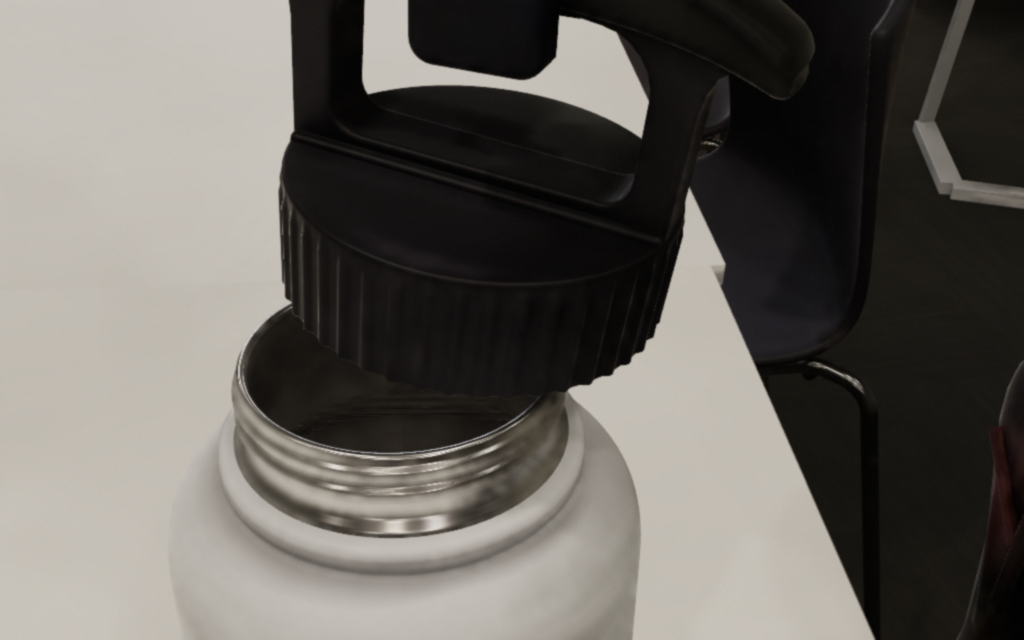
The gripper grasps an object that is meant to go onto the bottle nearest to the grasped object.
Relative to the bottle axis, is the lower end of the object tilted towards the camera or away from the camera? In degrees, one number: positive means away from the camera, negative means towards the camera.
3

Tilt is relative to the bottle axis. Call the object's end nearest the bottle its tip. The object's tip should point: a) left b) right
b

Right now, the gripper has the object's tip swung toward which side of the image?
Left

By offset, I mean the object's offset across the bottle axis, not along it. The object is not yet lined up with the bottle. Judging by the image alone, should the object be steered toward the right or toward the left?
Toward the left

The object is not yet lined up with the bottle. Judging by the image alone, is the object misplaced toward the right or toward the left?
Toward the right

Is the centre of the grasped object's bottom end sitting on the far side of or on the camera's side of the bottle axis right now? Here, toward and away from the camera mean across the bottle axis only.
Far side

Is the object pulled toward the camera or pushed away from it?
pushed
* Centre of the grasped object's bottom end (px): [473, 280]
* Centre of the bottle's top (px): [399, 355]
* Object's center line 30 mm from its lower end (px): [490, 130]
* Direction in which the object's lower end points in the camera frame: [-0.11, 0.81, 0.57]
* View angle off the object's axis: 57°
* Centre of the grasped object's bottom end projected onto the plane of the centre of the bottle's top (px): [474, 326]
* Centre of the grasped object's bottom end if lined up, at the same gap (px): [397, 309]
